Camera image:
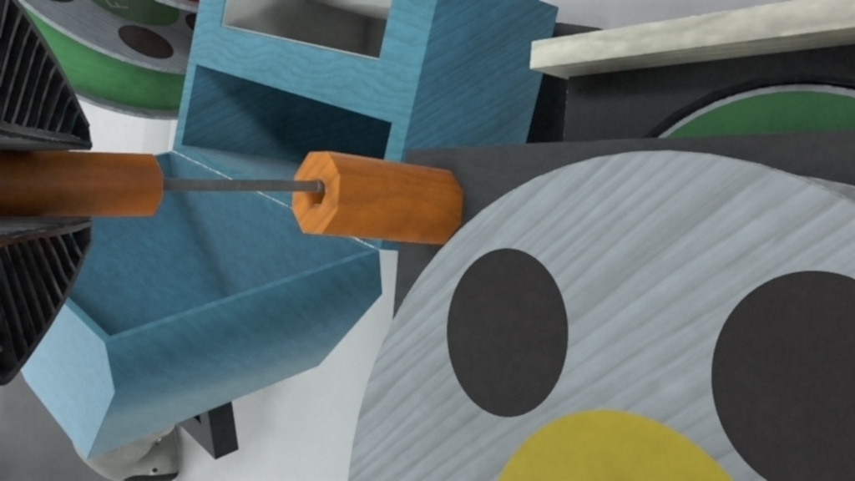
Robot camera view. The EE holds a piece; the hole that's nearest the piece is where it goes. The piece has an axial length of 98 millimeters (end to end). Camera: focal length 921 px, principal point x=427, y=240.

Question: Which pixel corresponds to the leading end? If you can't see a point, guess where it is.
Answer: x=323, y=186
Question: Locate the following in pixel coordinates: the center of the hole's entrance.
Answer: x=314, y=192
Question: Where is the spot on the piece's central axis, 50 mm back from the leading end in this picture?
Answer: x=142, y=184
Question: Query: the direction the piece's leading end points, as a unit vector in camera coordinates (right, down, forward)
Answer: [0.75, -0.03, 0.66]
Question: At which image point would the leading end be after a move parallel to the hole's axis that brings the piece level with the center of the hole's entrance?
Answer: x=326, y=186
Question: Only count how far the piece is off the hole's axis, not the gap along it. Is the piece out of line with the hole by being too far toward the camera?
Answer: Yes
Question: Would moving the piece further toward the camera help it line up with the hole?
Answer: No
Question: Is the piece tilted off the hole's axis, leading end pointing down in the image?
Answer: No
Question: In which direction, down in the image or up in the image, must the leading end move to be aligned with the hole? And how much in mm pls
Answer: Down, 2.0 mm
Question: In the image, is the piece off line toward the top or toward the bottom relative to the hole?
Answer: Toward the top
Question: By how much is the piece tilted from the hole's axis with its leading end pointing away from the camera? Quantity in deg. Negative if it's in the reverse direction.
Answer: +0.9
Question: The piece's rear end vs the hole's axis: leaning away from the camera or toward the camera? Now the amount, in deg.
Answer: Toward, 0.9°
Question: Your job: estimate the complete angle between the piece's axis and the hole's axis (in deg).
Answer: 5.6°
